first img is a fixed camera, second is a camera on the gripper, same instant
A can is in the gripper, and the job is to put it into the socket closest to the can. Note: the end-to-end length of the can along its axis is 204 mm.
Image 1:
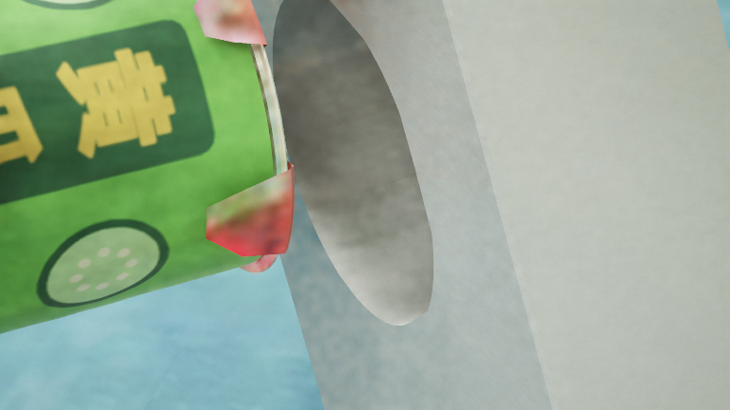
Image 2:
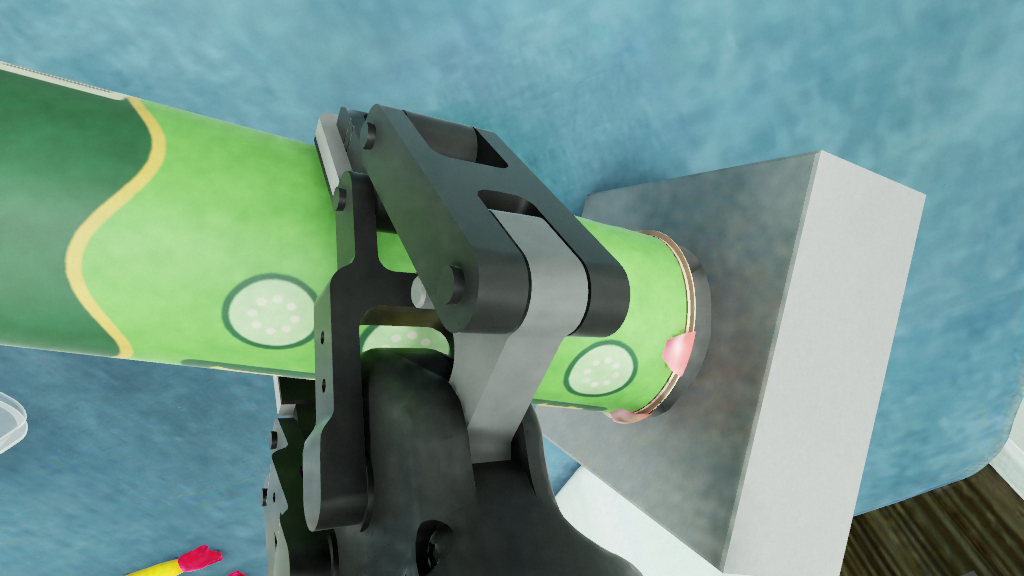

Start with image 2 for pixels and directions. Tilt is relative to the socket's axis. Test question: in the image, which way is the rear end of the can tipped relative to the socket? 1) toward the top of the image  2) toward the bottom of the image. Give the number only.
2
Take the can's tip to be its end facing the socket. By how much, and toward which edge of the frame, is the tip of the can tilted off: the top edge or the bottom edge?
3° toward the top edge
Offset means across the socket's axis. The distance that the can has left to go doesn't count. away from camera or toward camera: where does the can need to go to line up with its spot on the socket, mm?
away from camera, 19 mm
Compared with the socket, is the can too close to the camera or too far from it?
Too close
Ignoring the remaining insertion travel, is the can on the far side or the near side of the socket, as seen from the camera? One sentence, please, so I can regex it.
It is on the near side.
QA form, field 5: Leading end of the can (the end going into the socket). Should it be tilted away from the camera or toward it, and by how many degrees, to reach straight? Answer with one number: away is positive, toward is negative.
-3°
